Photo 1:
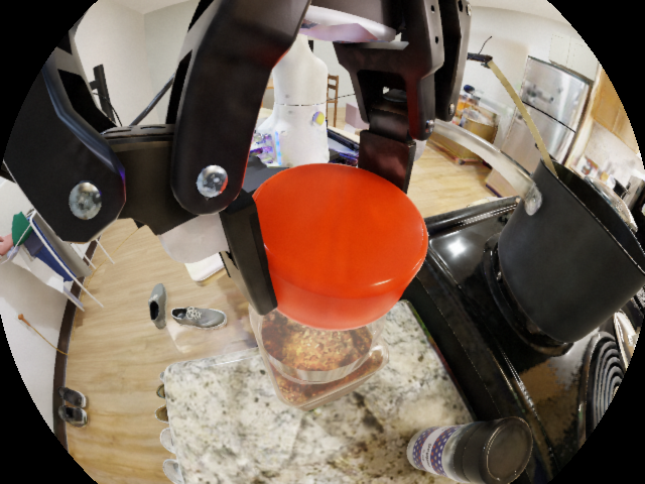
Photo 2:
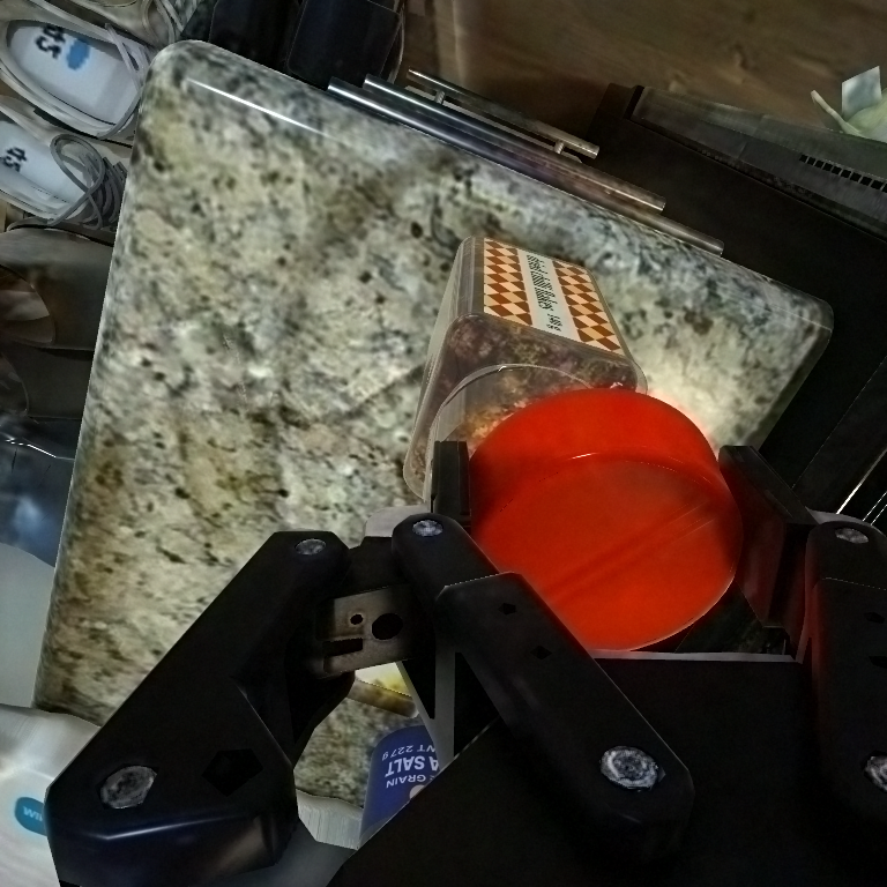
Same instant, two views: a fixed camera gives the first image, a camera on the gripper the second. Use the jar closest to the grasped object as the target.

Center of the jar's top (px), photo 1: (317, 302)
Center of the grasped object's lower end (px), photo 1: (331, 254)
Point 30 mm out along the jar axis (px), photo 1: (319, 245)
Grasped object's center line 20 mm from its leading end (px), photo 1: (341, 212)
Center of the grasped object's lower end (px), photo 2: (587, 499)
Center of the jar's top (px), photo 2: (527, 497)
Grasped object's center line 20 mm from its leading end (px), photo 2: (601, 558)
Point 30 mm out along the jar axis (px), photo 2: (536, 574)
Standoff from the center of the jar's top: 11.3 mm
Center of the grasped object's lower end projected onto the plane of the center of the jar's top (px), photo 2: (580, 473)
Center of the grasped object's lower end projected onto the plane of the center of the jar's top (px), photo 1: (329, 273)

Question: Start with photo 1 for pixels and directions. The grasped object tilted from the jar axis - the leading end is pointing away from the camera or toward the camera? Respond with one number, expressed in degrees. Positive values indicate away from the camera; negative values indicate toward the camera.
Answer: +3

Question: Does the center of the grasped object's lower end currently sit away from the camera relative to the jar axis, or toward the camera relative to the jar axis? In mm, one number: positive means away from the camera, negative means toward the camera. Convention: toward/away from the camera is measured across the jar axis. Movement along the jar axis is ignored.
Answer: +13.5

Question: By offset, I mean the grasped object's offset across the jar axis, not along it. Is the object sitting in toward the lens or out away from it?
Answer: out

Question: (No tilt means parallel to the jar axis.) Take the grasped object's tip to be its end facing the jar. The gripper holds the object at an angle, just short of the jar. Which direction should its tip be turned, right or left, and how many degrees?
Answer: Right, 5 degrees

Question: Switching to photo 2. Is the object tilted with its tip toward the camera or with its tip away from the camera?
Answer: It's tilted 6° with its tip toward the camera.
